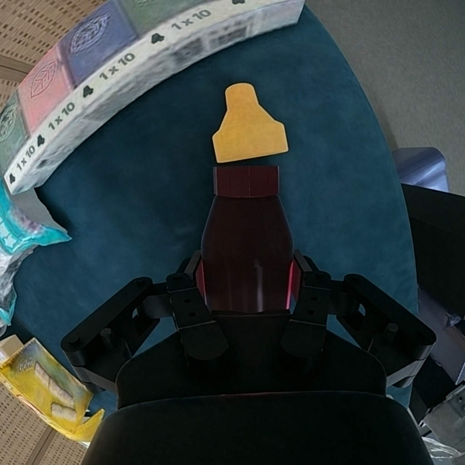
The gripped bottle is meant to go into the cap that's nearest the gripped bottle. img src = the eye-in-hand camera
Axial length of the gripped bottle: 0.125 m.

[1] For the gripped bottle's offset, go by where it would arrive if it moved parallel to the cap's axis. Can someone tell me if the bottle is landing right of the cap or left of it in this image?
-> It's landing left of it.

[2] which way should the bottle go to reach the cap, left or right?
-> right

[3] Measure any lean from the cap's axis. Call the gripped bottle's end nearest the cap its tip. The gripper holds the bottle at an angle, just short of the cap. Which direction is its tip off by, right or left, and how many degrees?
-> Right, 9 degrees

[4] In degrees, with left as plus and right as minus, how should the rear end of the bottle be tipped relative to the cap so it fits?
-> -9°

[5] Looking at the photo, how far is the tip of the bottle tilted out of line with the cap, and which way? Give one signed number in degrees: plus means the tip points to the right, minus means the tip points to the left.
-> 9°
